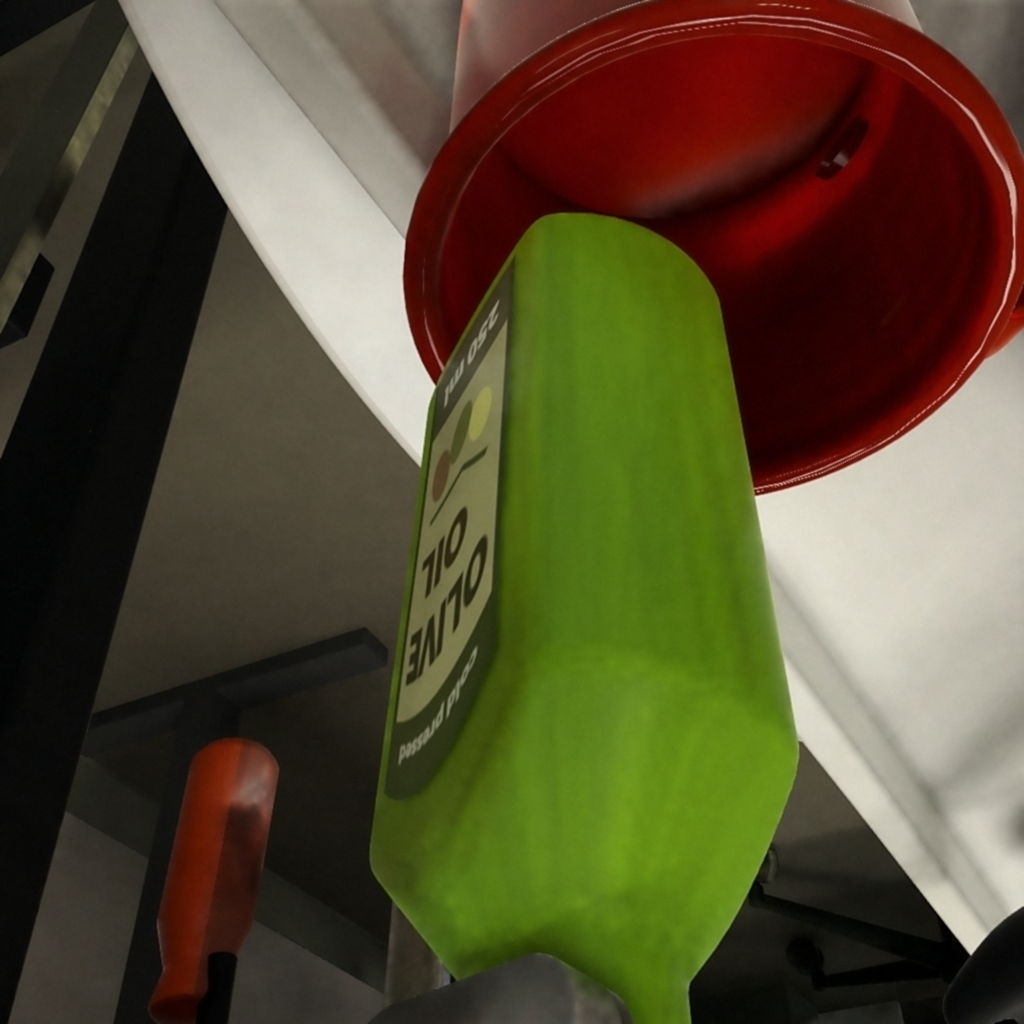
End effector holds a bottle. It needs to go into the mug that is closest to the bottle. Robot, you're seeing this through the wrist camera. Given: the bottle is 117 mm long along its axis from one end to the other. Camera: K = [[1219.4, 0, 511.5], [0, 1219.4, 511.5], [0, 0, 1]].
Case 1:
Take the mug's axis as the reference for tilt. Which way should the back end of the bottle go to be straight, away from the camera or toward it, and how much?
Away from the camera, 8 degrees.
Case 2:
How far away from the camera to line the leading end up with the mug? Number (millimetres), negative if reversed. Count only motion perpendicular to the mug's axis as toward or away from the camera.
4.8
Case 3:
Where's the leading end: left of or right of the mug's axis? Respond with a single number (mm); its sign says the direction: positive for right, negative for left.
-20.5
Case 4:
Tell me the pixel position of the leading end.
[567, 351]
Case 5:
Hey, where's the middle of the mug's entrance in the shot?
[706, 301]
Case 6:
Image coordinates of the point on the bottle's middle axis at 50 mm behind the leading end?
[570, 606]
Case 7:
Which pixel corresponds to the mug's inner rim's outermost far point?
[715, 488]
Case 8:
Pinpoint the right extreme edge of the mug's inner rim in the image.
[995, 268]
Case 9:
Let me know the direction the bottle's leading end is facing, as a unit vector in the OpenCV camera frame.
[0.03, -0.66, 0.75]
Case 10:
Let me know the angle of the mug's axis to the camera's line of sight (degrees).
40°
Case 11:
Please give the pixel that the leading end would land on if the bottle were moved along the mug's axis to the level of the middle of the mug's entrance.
[565, 292]
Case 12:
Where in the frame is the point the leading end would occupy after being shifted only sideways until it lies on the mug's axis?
[716, 360]
